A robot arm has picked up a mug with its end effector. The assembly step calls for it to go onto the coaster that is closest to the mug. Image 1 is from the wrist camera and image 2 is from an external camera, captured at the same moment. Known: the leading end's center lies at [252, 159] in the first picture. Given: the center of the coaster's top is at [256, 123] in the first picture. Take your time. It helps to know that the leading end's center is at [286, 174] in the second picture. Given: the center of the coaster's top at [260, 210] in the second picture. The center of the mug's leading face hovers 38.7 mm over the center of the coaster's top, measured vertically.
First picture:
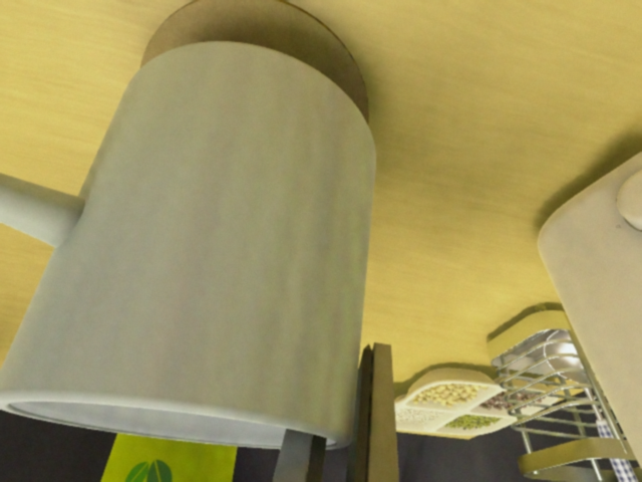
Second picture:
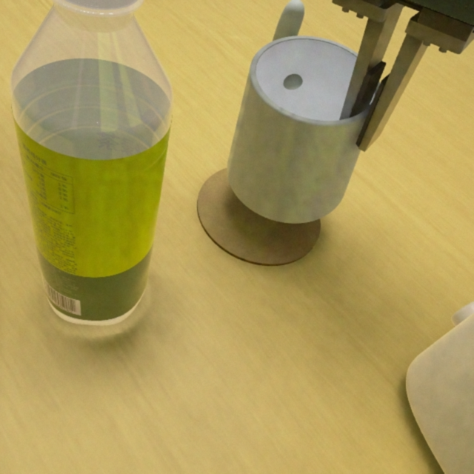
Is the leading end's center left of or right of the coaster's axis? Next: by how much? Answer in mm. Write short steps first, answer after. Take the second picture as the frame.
Leading end at [286, 174], coaster at [260, 210]
Gap along the axis ≈ 38.7 mm
Pushed straight on, it lands at [271, 207]
Its miss has a component of 9.5 px right
Scale that way ≈ 1.26 px/mm
Offset = 9.5 / 1.26 = 7.5 mm
Answer: right, 7.5 mm
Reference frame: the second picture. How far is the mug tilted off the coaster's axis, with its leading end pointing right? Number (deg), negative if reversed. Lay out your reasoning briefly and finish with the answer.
Leading end at [286, 174]
50 mm back along its center line: [301, 125]
If it were straight, that would be at [309, 122]
The difference has a component of 6.2 px left
At about 1.53 px/mm, that's 6.2 / 1.53 = 4.1 mm
Its tail end leans asin(4.1 / 50) = 5° that way, so its leading end points right
Answer: 5
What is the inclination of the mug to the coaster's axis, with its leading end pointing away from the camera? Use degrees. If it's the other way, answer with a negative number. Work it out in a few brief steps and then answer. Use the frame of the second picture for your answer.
If it were straight, the mug would be seen about 48° from end-on
It's seen about 41° from end-on
Its tail end leans 48 - 41 = 7° toward the camera, so its leading end points away from the camera
Answer: 7
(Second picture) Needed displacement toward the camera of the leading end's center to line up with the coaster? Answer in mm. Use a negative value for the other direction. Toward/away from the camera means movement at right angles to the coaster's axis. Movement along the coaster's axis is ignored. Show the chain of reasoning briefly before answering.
The second picture: leading end at [286, 174], coaster at [260, 210]
The first picture: leading end at [252, 159], coaster at [256, 123]
Let g be the gap along the axis, d the offset away from the second picture's camera, and s the offset to the right in the second picture
s ≈ 7.5 mm
In the second picture it looks 31.9 mm out along the axis: 0.68 g + 0.73 d - 0.01 s = 31.9
In the first picture it looks 12.6 mm out along the axis: 0.55 g - 0.69 d - 0.47 s = 12.6
Solving: g = 38.9 mm, d = 7.6 mm
Answer: 7.6
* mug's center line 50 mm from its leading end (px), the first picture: [222, 282]
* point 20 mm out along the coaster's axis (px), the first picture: [249, 149]
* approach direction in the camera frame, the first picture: [0.03, -0.76, 0.65]
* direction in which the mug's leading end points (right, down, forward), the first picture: [0.08, -0.84, 0.54]
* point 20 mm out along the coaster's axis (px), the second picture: [267, 194]
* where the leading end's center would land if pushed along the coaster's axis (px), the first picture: [266, 104]
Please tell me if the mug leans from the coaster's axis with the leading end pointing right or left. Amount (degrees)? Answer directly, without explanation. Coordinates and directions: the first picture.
0°
